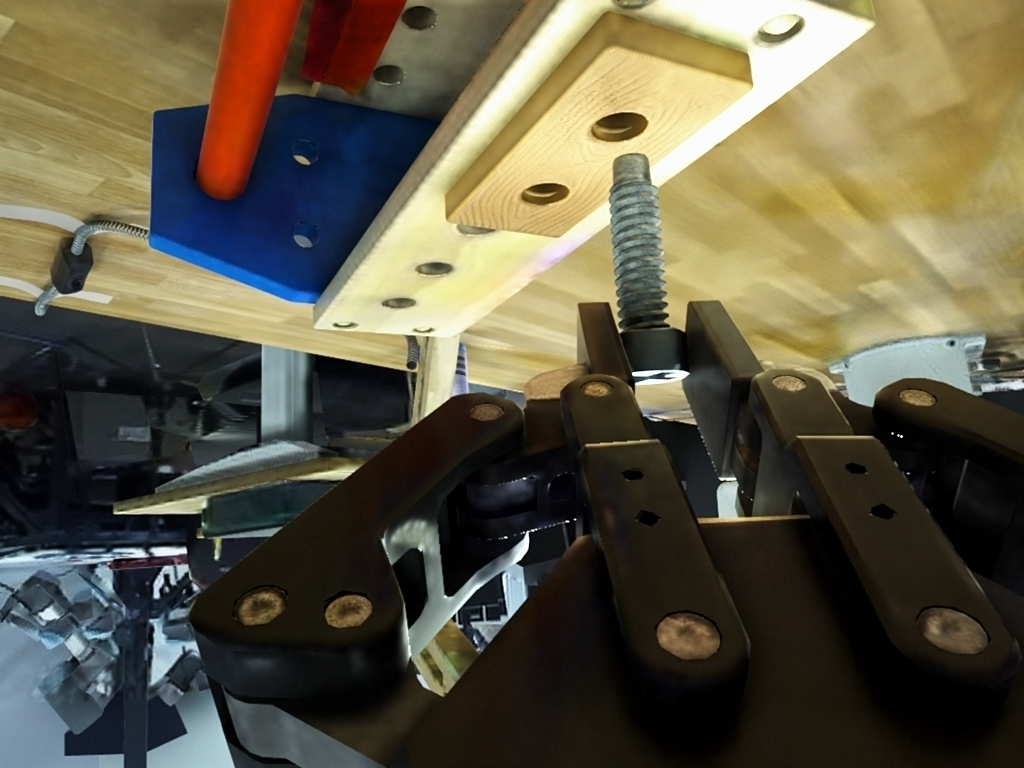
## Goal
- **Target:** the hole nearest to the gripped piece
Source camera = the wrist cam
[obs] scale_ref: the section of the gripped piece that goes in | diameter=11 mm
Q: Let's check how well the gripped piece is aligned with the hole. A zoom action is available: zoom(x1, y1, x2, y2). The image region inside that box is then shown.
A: zoom(490, 70, 800, 380)
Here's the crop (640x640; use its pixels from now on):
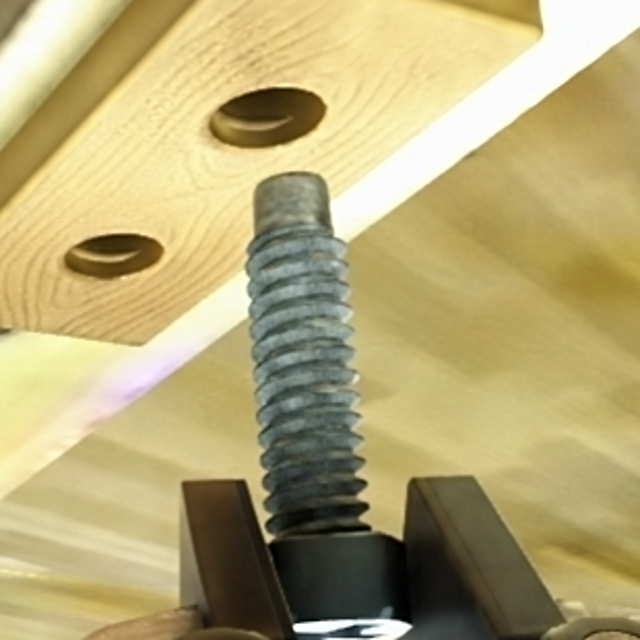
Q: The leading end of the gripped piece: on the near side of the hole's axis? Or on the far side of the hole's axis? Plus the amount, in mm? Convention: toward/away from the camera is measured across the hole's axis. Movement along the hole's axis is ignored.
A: 5.5 mm to the near side
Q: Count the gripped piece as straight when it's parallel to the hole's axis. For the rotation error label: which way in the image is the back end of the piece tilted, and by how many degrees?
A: Left, 2°
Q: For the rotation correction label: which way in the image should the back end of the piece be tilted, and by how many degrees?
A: Right, 2°
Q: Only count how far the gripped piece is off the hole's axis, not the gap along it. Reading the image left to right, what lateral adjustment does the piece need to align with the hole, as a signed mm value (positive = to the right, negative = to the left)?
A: -1.6 mm
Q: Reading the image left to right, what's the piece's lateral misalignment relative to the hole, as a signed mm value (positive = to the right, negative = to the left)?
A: +1.6 mm
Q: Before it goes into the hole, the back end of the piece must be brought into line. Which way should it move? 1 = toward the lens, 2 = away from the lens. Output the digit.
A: 1
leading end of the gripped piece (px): [289, 184]
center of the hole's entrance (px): [267, 120]
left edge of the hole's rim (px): [209, 130]
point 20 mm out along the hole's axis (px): [285, 279]
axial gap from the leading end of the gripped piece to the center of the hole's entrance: 11.4 mm
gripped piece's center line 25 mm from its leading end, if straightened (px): [314, 395]
